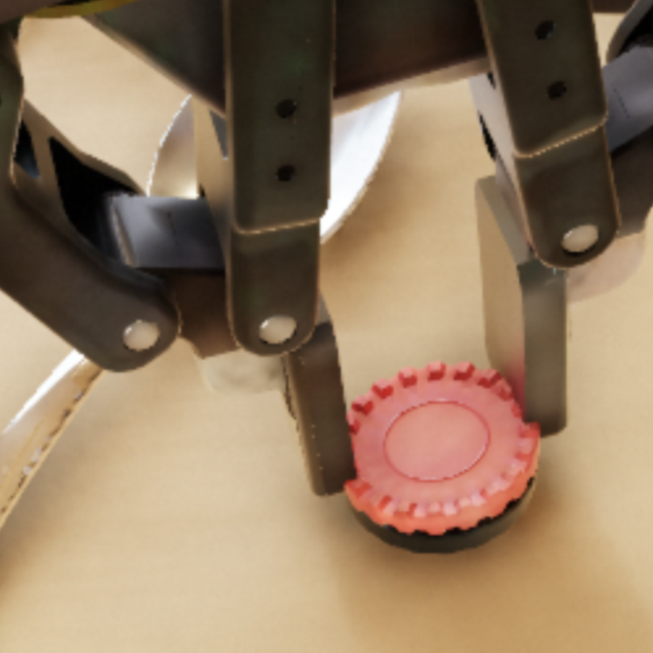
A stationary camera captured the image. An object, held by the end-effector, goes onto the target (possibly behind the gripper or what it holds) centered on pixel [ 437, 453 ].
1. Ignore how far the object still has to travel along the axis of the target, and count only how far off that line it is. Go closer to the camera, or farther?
Farther.
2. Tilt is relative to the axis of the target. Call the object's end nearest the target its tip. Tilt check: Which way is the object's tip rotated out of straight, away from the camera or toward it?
The tip is rotated 6.5° toward the camera.
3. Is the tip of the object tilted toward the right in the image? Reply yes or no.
yes
